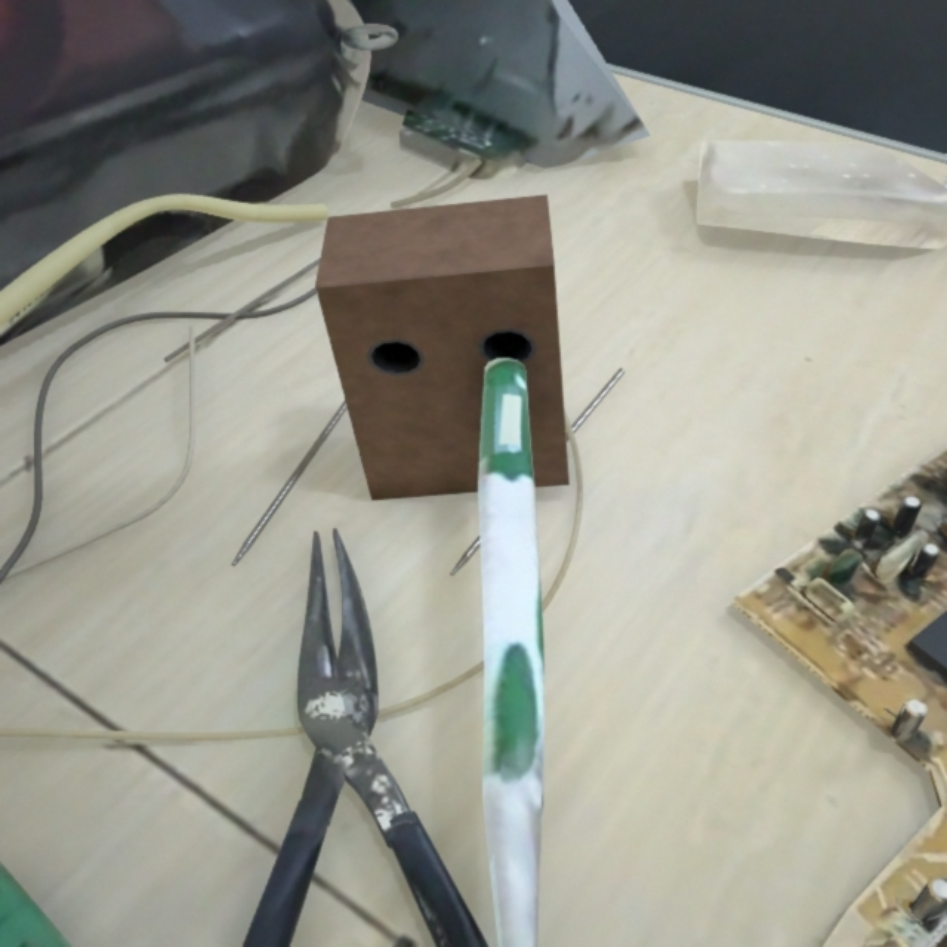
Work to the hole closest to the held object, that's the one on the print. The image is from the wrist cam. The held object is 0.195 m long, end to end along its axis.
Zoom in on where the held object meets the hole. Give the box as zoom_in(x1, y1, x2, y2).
zoom_in(430, 310, 630, 510)
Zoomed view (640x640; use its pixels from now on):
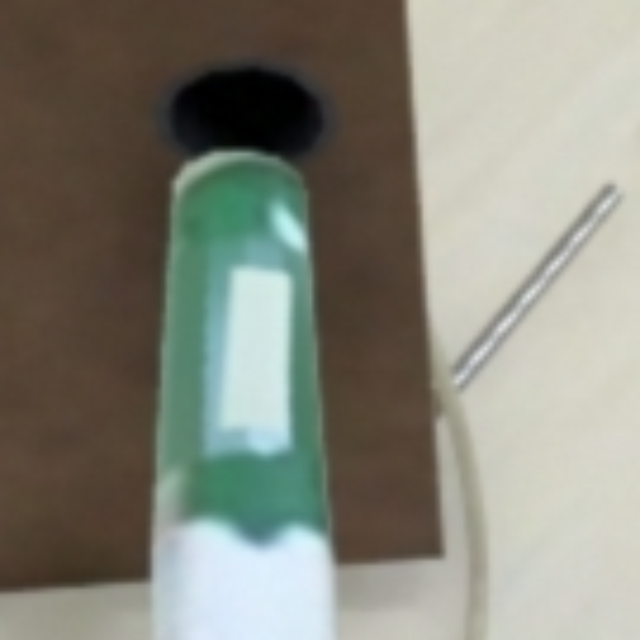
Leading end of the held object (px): (239, 188)
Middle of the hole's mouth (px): (245, 118)
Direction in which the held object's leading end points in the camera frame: [0.00, -0.78, 0.62]
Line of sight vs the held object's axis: 46°
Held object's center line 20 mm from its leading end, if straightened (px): (245, 347)
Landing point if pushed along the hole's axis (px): (237, 138)
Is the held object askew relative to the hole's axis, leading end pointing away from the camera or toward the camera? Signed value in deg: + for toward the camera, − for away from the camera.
7
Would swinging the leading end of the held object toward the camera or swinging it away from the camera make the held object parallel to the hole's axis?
Away
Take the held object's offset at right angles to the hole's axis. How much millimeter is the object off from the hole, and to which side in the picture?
1 mm to the left
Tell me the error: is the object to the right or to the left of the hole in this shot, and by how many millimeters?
To the left, 1 millimeter
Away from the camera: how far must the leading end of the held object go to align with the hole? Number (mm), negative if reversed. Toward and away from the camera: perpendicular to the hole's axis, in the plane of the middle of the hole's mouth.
-2
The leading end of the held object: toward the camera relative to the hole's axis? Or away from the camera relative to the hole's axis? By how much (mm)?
2 mm away
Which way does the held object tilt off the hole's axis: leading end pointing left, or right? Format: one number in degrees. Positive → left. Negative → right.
-1
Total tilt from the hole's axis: 7°
